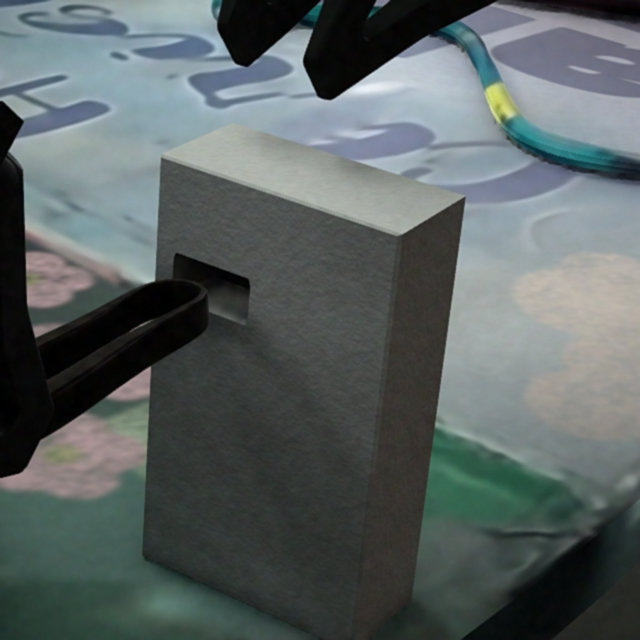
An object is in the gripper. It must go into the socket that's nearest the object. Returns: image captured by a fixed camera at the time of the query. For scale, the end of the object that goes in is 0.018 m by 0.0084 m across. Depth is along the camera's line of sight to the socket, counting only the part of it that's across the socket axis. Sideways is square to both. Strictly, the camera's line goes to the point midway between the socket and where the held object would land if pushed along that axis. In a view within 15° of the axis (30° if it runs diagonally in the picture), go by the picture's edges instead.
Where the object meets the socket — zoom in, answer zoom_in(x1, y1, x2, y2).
zoom_in(0, 140, 290, 430)
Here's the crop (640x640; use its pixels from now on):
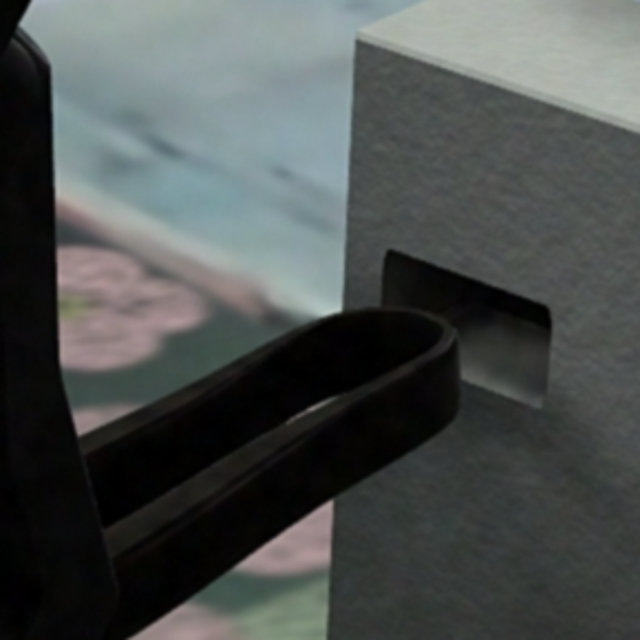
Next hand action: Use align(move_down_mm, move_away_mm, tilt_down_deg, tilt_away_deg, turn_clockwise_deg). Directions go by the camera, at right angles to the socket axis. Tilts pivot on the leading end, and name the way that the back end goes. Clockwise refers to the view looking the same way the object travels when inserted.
align(0.1, 0.2, 0, 0, 7)
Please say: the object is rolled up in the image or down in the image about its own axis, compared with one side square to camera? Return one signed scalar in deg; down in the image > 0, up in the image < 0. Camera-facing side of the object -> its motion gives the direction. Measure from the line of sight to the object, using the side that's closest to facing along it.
34.2
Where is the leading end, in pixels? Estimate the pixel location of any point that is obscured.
(426, 347)
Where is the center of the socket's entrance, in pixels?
(464, 328)
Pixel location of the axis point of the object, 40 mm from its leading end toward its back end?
(171, 490)
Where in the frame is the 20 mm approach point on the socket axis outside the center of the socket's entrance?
(344, 394)
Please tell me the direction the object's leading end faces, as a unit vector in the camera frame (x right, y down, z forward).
[0.53, -0.34, 0.77]
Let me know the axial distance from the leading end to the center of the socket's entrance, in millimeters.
6 mm
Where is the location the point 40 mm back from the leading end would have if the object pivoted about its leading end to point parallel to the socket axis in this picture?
(171, 489)
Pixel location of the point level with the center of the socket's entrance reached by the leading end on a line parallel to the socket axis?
(464, 326)
